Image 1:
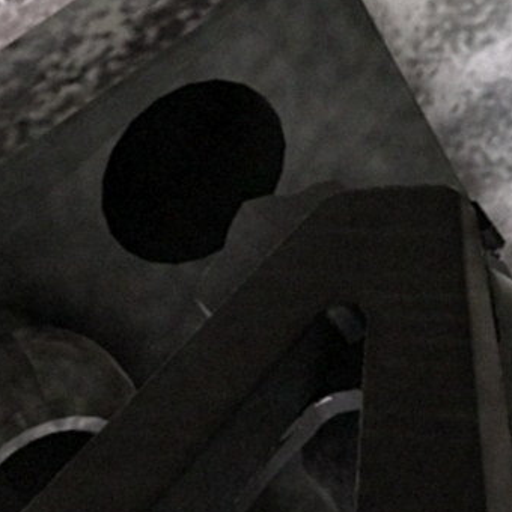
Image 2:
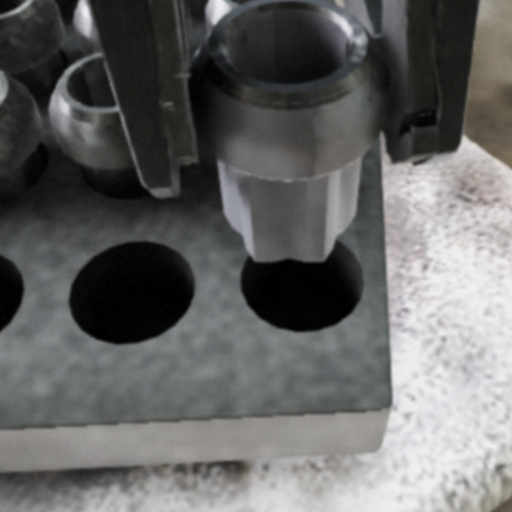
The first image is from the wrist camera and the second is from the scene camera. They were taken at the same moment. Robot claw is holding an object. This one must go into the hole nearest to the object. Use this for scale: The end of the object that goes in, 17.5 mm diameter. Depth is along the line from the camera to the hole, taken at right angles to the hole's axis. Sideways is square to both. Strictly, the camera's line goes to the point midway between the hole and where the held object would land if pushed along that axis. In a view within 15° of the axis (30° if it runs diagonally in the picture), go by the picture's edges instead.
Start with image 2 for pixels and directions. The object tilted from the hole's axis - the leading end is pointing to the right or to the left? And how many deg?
0°

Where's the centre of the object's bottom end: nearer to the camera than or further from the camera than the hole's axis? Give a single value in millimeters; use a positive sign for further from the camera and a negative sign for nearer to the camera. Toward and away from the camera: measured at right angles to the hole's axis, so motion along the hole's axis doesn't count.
0.2

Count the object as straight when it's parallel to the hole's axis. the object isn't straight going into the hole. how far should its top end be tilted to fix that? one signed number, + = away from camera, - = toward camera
+2°

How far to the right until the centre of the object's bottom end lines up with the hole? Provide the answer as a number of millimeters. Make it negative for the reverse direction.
1.7

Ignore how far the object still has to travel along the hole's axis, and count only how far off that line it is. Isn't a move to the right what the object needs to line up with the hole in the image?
Yes
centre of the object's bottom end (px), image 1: (282, 266)
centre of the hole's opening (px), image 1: (195, 174)
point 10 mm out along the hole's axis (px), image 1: (251, 228)
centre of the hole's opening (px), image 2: (302, 279)
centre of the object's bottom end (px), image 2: (289, 216)
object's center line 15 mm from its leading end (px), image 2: (289, 135)
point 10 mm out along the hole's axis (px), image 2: (302, 237)
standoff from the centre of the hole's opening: 14.1 mm
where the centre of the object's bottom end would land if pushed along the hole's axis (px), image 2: (290, 278)
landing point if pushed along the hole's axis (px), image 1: (201, 188)

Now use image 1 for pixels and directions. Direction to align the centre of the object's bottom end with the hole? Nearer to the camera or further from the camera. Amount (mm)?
nearer, 1.7 mm

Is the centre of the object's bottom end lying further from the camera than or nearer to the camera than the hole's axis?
further
